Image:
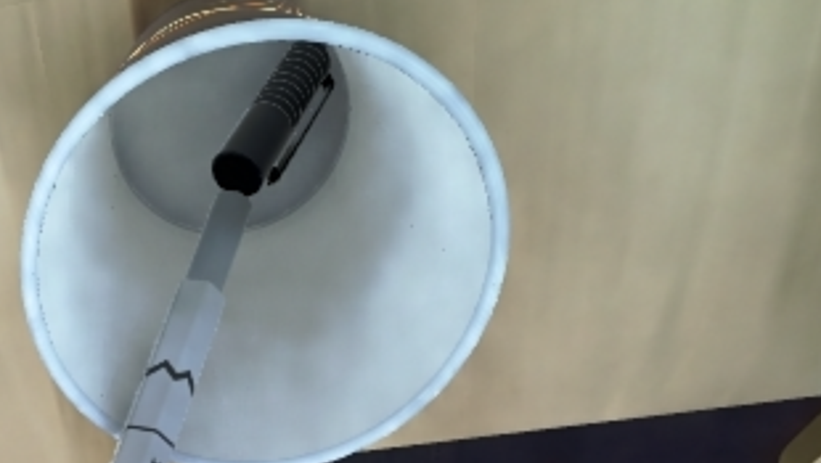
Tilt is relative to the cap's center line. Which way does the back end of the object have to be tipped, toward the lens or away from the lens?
Toward the lens
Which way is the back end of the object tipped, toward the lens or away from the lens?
Away from the lens
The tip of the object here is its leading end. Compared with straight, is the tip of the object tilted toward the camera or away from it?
The tip is tilted 2° toward the camera.
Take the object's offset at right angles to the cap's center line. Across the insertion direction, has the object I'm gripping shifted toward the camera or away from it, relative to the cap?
It has shifted away from the camera.
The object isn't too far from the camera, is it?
Yes, it is.
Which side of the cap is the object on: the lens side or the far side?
the far side
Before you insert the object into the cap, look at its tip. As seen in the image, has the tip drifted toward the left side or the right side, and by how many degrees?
The left side, 9 degrees
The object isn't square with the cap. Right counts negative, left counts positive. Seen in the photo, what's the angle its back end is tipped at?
-9°
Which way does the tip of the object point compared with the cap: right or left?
Left
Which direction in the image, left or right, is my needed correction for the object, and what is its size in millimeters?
Left, 3 mm
